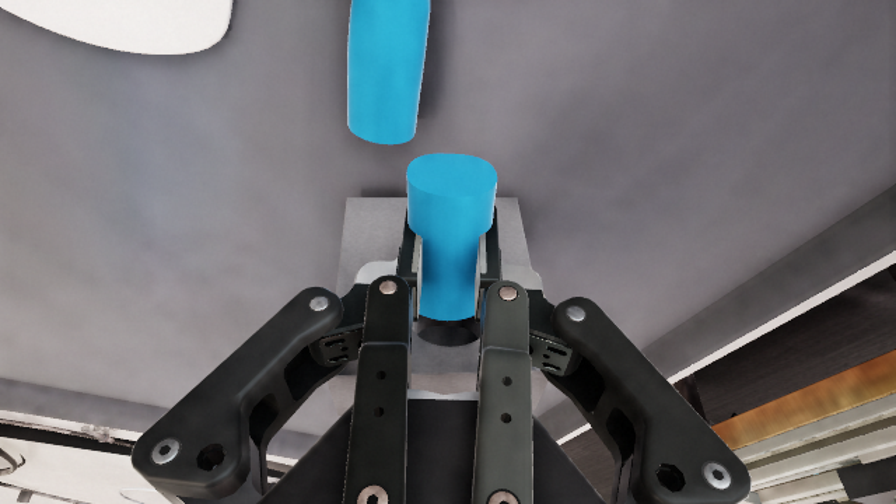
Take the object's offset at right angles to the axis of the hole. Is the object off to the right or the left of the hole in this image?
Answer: The left

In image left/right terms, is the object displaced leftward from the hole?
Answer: Yes

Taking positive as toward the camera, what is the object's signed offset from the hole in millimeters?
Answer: -3.2 mm

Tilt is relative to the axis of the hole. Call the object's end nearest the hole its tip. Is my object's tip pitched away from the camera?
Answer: No.

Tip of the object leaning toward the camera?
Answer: Yes
